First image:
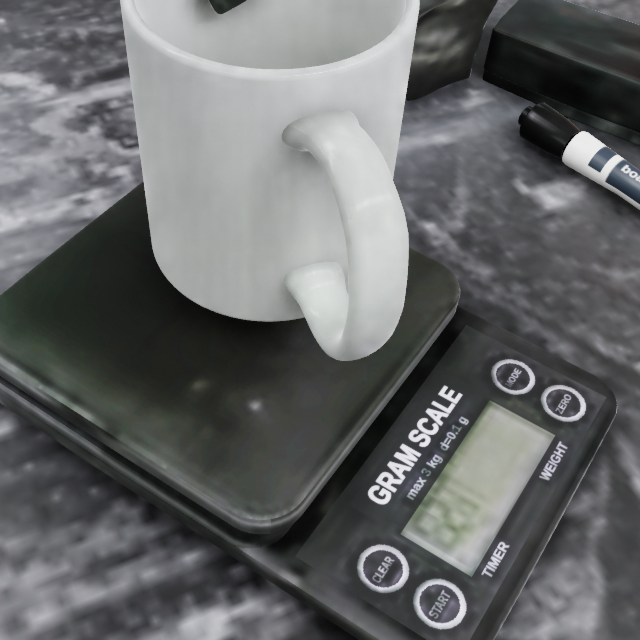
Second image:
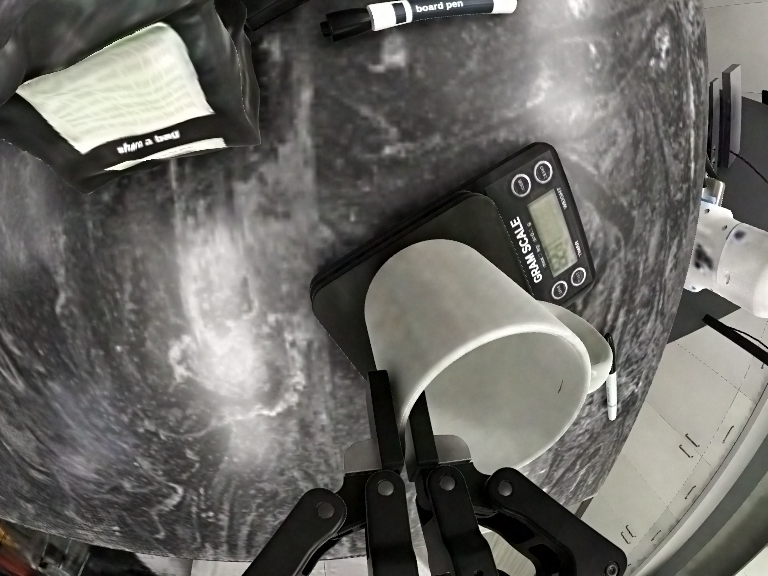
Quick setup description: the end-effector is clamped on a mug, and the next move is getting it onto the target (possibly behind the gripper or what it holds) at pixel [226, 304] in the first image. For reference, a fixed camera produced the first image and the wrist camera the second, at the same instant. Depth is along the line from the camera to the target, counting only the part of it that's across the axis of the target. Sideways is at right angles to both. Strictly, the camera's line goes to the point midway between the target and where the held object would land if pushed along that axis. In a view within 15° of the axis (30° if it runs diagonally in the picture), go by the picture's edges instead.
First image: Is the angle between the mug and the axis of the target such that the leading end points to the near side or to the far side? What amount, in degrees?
0°
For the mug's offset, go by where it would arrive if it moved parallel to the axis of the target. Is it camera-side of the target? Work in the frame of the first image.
No.
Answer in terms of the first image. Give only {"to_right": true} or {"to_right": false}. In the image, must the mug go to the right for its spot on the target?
{"to_right": false}
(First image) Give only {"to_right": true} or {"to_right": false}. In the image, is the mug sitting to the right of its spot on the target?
{"to_right": true}
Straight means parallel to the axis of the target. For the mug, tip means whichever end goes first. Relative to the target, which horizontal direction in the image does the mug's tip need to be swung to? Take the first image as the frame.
Left
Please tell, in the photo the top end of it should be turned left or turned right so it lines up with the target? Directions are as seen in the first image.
right
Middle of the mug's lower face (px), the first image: [267, 237]
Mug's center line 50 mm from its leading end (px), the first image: [269, 121]
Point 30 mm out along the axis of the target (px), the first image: [227, 242]
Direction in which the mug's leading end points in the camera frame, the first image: [-0.05, 0.65, 0.76]
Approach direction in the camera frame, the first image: [-0.08, 0.65, 0.76]
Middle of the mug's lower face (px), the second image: [432, 304]
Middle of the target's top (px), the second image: [443, 323]
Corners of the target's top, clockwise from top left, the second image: [300, 300], [487, 185], [550, 338], [404, 427]
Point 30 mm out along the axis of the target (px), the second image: [459, 347]
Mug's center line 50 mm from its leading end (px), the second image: [462, 352]
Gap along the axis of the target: 13.4 mm
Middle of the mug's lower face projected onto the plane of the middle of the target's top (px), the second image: [426, 295]
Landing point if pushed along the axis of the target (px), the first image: [266, 263]
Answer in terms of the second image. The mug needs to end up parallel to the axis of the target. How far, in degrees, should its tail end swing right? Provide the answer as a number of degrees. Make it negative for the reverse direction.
1
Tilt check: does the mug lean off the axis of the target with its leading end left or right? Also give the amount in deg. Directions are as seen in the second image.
Right, 1°
